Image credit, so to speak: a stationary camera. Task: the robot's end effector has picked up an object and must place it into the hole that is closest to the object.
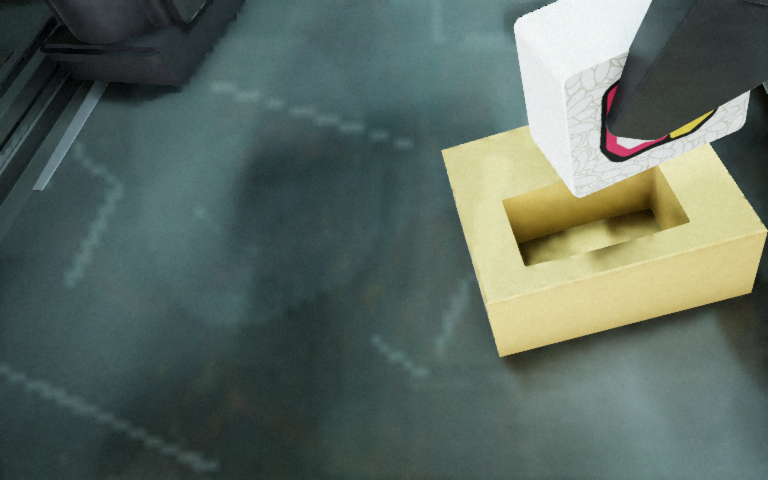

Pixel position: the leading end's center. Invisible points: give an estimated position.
[632, 134]
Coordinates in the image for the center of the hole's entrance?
[591, 210]
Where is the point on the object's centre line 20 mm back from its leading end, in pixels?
[632, 56]
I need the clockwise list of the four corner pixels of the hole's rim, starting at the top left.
[501, 198], [652, 156], [691, 223], [525, 268]
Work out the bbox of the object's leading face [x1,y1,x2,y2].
[531, 73, 744, 201]
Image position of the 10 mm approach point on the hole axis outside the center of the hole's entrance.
[590, 181]
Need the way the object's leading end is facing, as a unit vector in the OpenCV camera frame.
[0.27, 0.60, 0.75]
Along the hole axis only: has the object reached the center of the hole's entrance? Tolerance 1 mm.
No
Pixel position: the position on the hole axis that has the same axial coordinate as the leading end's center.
[588, 145]
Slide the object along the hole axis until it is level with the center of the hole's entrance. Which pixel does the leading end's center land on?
[630, 201]
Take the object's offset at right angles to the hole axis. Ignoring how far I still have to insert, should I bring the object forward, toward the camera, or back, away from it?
I should bring it forward.
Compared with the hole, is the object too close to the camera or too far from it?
Too far
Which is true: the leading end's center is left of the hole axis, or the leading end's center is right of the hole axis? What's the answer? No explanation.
Right
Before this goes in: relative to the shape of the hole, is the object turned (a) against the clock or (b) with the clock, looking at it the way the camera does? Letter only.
a
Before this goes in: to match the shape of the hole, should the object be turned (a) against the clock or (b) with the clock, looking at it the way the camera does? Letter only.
b
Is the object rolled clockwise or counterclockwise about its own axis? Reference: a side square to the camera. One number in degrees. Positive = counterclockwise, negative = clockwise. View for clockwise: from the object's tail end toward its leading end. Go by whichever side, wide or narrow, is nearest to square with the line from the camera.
29.5
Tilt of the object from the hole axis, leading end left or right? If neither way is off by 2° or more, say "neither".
neither
